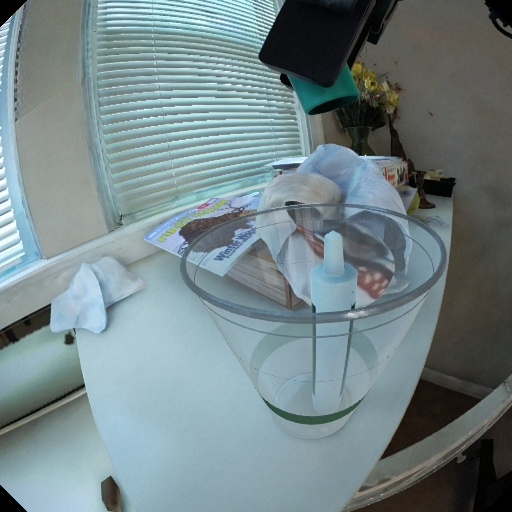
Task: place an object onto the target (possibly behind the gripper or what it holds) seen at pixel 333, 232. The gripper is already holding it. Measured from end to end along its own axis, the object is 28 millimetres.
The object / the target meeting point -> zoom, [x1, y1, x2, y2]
[250, 80, 470, 300]
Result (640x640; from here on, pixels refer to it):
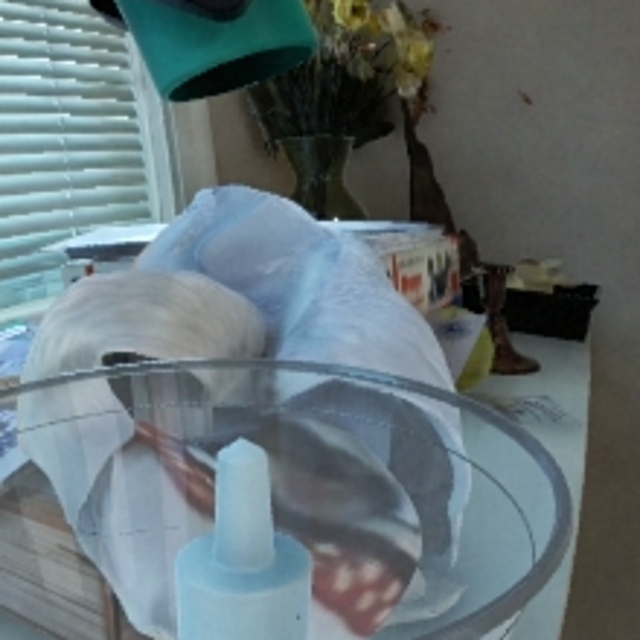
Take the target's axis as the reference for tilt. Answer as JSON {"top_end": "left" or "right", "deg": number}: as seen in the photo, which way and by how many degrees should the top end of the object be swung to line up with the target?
{"top_end": "right", "deg": 12.8}
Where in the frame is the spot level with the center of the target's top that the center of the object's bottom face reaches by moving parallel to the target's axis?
(269, 448)
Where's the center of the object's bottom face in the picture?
(241, 76)
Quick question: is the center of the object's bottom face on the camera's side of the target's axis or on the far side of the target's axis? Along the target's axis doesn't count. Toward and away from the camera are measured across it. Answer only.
camera's side
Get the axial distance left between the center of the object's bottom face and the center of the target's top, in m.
0.042 m
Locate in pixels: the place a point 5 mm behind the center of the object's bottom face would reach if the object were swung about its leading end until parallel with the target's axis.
(234, 33)
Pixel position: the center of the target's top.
(241, 442)
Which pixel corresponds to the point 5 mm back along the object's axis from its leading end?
(224, 35)
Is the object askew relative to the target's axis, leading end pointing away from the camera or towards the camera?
towards
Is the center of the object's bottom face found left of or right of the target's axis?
right
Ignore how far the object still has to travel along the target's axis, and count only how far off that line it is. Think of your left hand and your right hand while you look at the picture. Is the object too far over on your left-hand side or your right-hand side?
It's too far over on the right-hand side.
